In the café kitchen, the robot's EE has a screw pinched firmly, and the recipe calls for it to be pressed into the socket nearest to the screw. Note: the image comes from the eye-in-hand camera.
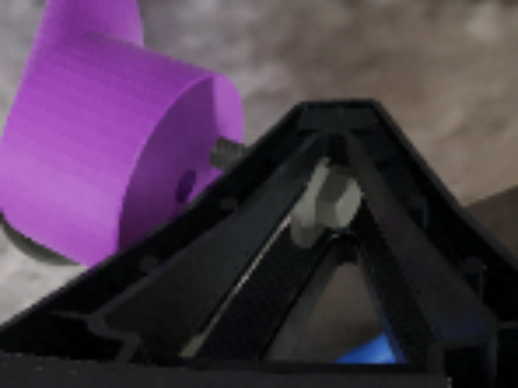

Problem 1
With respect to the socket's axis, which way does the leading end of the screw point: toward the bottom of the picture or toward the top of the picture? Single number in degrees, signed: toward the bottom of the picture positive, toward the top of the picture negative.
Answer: 0

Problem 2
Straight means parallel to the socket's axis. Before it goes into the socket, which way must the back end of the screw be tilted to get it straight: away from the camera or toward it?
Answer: The back end must be tilted 5° away from the camera.

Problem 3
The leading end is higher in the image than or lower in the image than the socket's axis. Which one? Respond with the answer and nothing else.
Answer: higher

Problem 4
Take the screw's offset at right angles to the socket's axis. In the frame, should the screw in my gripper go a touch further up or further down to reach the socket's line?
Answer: down
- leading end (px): (215, 150)
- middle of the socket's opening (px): (185, 186)
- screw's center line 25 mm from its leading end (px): (341, 198)
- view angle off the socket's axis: 65 degrees
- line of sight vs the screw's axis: 61 degrees
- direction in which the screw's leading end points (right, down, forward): [-0.85, -0.27, 0.45]
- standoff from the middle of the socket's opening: 2.8 mm
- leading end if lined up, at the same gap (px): (199, 191)
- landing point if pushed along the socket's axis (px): (201, 145)
